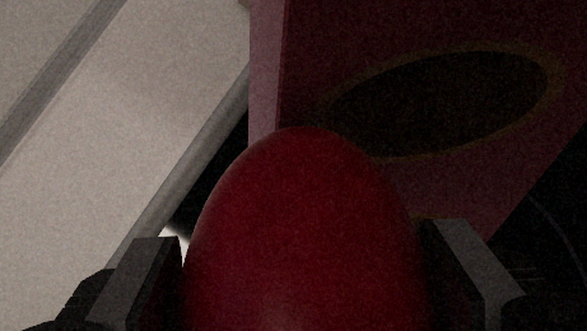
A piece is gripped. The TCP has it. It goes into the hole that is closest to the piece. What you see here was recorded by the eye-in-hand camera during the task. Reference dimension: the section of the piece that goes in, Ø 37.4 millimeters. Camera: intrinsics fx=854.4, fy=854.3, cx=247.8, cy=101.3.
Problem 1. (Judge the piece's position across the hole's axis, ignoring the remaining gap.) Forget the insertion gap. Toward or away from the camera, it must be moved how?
Away from the camera

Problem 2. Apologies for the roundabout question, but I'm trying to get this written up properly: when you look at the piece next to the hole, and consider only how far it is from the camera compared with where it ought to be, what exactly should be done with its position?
Move it farther from the camera

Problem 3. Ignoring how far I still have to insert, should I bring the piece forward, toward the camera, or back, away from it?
I should bring it back.

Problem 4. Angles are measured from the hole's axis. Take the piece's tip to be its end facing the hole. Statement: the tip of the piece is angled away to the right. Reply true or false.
true

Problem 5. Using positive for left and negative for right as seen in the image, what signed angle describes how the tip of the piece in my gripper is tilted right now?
-8°

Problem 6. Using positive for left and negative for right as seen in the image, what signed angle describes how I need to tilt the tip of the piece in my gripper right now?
8°

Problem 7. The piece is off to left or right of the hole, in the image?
Left

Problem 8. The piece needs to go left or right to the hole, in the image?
Right

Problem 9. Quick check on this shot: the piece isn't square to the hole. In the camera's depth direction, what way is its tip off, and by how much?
Away from the camera, 2°
